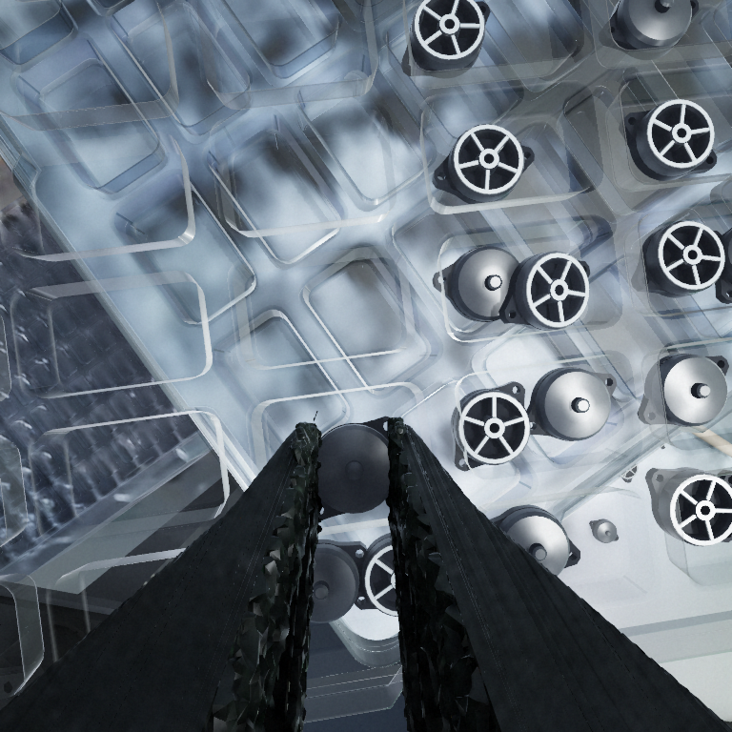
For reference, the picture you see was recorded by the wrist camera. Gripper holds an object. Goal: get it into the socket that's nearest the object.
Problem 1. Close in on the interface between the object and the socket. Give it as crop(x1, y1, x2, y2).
crop(110, 300, 510, 700)
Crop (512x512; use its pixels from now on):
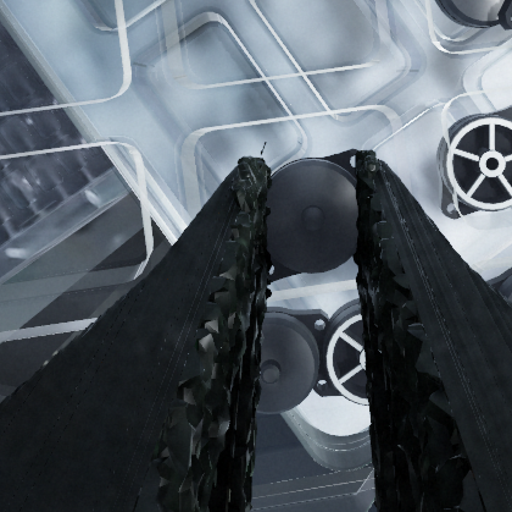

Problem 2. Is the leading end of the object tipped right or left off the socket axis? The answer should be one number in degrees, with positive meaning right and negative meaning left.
0

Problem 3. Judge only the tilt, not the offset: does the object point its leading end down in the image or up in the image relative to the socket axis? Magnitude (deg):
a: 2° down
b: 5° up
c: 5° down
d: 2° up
c

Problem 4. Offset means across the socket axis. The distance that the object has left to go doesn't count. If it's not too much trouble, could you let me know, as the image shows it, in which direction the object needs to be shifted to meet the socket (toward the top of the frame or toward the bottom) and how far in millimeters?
Toward the top of the frame, 3.5 mm

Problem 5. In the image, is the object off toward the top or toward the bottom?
Bottom
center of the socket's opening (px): (298, 187)
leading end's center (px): (312, 212)
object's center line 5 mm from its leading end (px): (312, 216)
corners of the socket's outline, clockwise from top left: (174, 130), (401, 99), (420, 242), (193, 275)
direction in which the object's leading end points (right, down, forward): [-0.04, 0.10, 0.99]
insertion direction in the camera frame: [-0.04, 0.02, 1.00]

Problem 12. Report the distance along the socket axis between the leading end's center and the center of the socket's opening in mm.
Can't tell exactly when looking along the axis: probably 4 to 16 mm. A side view would settle it.
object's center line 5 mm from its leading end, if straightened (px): (312, 218)
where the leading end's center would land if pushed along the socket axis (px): (311, 206)
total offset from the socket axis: 4.2 mm
